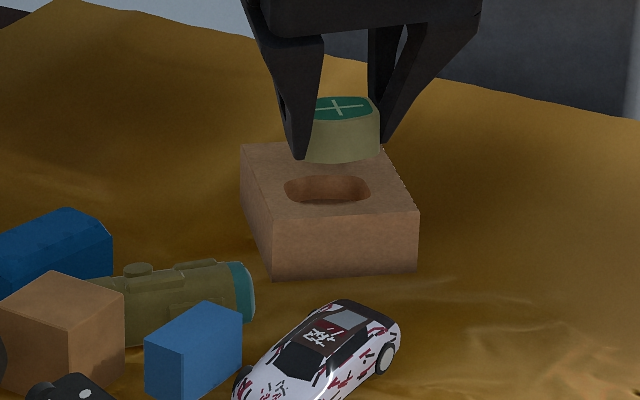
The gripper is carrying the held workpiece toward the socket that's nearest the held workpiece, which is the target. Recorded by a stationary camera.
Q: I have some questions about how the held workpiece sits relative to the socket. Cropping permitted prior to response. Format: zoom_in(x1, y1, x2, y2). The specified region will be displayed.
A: zoom_in(250, 70, 420, 240)
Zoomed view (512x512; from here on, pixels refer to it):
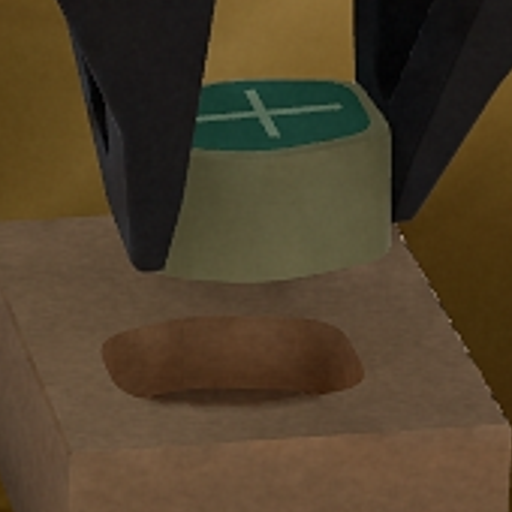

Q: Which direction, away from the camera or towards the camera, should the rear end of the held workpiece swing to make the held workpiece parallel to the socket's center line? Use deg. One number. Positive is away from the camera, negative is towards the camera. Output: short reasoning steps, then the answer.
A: If it were straight, the held workpiece would be seen about 65° from end-on
It's seen about 65° from end-on
Its rear end leans 65 - 65 = 0°
Answer: 0

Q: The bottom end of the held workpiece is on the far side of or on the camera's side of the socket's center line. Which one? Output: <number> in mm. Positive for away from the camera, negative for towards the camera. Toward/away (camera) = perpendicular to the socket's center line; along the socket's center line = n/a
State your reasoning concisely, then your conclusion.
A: Lower end at (259, 238), socket at (231, 360)
Gap along the axis ≈ 15.1 mm
Pushed straight in, it lands at (254, 351)
Its miss has a component of 9.3 px away from the camera
Scale that way ≈ 3.59 px/mm
Offset = 9.3 / 3.59 = 2.6 mm
Answer: 2.6

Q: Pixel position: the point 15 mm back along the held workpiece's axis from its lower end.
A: (258, 123)

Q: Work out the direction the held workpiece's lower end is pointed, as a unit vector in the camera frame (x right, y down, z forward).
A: [0.01, 0.90, 0.44]

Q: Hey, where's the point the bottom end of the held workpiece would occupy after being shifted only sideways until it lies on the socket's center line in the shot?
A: (235, 246)
